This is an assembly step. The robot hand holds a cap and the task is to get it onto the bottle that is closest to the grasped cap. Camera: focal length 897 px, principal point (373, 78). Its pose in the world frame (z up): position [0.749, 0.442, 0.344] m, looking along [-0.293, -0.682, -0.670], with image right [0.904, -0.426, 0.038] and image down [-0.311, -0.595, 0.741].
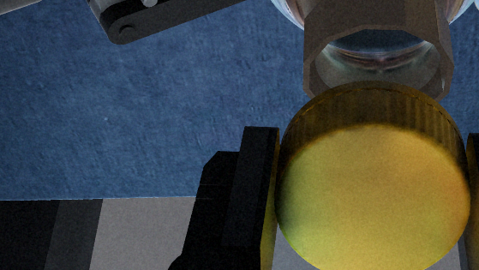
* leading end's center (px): (372, 160)
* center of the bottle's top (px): (378, 78)
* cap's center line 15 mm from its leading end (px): (372, 203)
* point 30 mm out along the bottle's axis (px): (384, 191)
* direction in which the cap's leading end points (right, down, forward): [-0.01, -0.47, 0.88]
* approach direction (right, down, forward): [-0.04, -0.74, 0.67]
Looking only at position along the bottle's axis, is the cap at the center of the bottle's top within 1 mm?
no
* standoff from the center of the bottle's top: 18.2 mm
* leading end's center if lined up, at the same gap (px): (381, 143)
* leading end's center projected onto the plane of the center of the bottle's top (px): (369, 95)
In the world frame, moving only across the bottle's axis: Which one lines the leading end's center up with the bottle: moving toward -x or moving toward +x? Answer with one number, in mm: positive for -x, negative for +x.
-4.2
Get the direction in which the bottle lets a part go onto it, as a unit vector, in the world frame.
[0.00, 0.00, -1.00]
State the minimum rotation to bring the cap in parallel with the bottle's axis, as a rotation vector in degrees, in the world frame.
[19, -7, 0]
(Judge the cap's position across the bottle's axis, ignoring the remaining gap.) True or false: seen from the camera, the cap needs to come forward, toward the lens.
True
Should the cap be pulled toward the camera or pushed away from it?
pulled
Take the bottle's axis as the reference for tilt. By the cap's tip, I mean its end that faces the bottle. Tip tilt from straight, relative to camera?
20° away from the camera.
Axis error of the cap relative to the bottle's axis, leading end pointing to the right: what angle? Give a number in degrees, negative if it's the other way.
1
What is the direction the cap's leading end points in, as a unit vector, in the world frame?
[-0.12, -0.32, -0.94]
